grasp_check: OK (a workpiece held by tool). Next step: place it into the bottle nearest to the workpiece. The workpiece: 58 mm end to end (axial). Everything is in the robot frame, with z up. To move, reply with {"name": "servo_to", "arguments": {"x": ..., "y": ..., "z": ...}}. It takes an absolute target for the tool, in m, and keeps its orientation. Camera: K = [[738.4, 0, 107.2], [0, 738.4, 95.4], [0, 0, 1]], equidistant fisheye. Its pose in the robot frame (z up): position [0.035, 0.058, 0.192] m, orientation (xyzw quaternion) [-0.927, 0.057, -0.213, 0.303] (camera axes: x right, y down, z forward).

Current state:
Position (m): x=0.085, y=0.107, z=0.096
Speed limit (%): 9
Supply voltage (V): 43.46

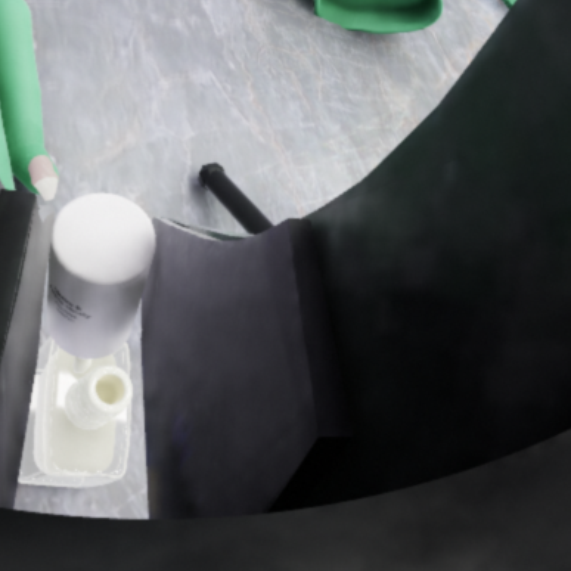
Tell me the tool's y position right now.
0.107 m
